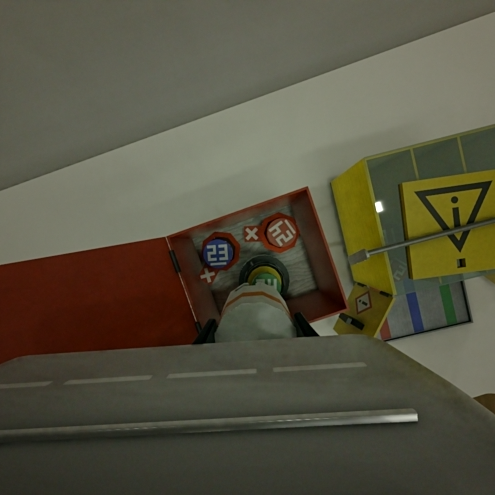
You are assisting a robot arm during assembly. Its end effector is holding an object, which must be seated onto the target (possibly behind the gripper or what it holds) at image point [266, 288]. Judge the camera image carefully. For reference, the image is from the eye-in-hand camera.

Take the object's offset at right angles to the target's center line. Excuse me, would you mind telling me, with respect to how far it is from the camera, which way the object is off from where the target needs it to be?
Too far from the camera

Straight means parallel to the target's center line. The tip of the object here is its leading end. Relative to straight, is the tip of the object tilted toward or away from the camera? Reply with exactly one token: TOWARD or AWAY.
TOWARD

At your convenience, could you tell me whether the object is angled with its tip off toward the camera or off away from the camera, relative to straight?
Toward

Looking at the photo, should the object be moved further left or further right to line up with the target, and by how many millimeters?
Further right, 16.6 mm

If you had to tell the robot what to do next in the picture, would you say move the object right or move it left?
I'd say move it right.
